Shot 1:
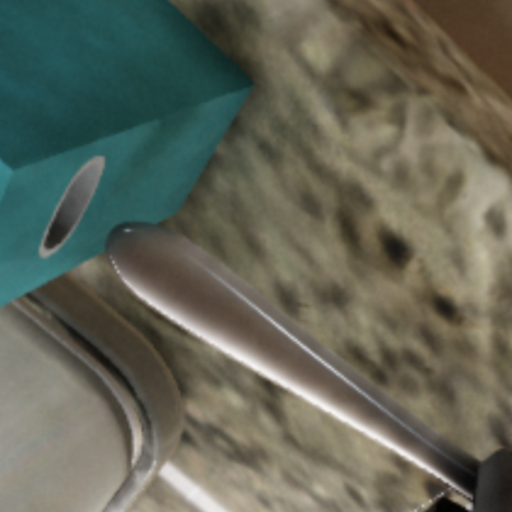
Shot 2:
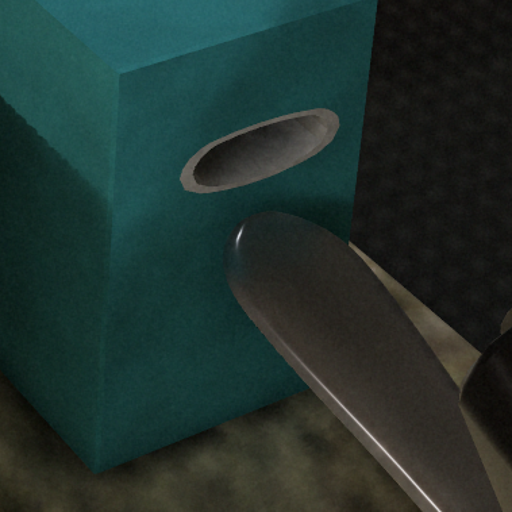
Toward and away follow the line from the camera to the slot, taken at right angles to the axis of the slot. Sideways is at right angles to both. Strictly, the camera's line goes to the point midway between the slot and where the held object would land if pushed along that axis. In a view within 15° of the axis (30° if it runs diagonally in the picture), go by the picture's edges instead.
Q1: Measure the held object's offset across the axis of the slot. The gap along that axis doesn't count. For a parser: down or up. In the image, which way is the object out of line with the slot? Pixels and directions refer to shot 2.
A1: down

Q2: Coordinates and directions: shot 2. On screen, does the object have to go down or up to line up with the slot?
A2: Up

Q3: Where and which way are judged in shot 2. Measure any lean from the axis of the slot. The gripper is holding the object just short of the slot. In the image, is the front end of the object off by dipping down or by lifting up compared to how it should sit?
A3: up

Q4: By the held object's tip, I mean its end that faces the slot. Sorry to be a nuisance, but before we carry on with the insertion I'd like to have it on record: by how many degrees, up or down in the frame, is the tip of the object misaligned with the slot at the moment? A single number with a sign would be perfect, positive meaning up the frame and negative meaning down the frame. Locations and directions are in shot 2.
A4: +9°

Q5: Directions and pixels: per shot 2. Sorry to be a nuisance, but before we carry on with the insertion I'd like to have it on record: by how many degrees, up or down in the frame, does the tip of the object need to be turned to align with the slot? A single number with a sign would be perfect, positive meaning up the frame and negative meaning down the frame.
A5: -9°

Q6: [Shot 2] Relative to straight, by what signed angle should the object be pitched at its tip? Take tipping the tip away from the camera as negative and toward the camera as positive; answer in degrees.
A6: -9°

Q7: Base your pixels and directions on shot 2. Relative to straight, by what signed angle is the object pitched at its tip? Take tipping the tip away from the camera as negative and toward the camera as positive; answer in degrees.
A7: +9°

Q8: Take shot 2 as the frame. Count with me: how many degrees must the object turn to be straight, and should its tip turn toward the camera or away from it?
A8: 9 degrees, away from the camera.
